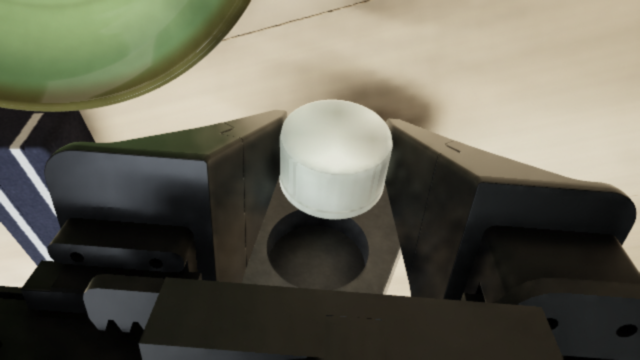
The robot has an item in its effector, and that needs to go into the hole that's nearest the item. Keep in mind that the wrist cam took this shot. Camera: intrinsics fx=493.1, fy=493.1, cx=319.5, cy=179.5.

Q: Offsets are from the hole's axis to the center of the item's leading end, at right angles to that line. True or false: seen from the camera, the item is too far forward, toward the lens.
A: False
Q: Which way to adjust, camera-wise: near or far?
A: Near.
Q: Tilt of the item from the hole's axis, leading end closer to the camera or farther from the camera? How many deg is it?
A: farther, 1°
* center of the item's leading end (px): (331, 179)
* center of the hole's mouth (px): (317, 246)
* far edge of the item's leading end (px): (334, 143)
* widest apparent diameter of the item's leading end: 104 px
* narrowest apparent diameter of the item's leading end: 77 px
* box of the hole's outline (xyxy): [266, 207, 368, 291]
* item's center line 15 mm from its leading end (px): (335, 143)
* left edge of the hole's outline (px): (267, 241)
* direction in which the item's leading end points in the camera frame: [-0.06, 0.68, 0.74]
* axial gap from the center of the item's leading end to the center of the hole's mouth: 33.1 mm
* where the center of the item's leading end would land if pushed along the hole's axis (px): (325, 242)
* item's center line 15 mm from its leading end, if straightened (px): (335, 143)
